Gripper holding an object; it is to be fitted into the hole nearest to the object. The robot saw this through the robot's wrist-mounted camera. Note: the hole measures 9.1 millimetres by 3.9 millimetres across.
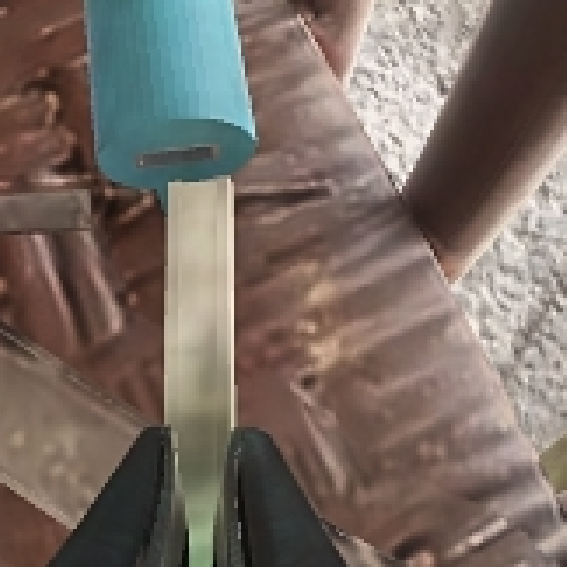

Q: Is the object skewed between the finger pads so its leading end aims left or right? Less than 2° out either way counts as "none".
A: none
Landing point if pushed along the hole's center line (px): x=197, y=161
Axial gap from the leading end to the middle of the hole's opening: 3.1 mm
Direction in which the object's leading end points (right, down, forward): [0.00, -0.90, 0.45]

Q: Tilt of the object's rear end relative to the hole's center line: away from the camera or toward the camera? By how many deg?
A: 0.0°

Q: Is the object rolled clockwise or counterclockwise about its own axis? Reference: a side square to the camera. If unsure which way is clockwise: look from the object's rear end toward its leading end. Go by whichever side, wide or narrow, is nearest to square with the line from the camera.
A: Counterclockwise
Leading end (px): x=200, y=183

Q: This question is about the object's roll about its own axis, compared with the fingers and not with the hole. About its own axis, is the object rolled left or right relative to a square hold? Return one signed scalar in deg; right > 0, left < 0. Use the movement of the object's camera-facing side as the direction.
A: -14.0
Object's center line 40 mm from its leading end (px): x=199, y=494

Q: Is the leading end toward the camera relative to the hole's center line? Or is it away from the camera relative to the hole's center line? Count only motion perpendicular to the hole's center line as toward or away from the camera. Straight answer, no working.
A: Away

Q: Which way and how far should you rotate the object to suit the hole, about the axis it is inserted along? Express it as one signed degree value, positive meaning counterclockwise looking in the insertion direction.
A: -13.5°
